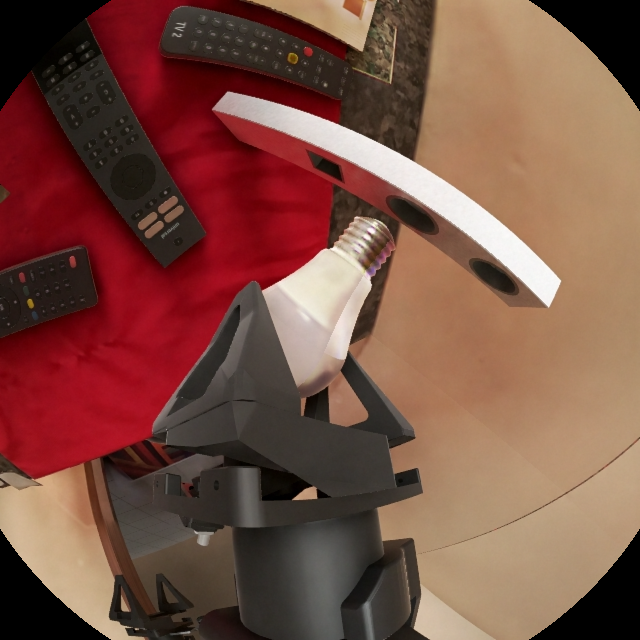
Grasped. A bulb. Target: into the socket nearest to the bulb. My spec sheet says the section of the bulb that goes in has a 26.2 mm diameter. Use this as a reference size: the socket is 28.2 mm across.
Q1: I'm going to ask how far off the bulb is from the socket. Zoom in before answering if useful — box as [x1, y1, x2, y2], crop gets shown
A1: [260, 120, 550, 410]
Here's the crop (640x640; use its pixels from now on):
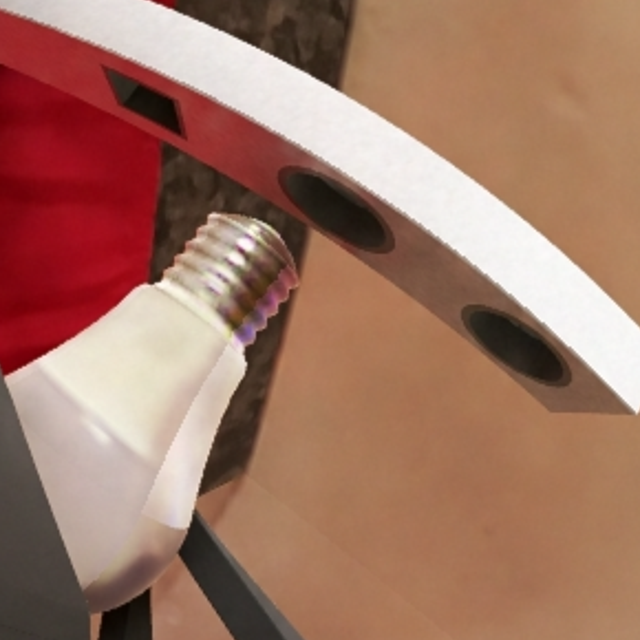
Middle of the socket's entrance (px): [335, 211]
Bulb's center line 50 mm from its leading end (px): [136, 398]
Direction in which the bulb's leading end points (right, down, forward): [0.61, -0.78, -0.14]
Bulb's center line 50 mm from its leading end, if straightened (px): [148, 407]
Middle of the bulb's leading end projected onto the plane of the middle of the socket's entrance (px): [301, 183]
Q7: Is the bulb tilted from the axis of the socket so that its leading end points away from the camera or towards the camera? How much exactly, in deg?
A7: Away, 1 deg
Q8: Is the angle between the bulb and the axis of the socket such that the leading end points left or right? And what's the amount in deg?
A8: Right, 4 deg
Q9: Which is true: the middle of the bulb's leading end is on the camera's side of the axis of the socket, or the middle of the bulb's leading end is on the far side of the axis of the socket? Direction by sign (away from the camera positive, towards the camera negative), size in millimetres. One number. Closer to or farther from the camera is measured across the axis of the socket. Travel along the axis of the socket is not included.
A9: -2
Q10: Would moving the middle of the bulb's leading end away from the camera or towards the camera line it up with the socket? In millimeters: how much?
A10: Away, 2 mm
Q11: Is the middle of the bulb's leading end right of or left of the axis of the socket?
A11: Left
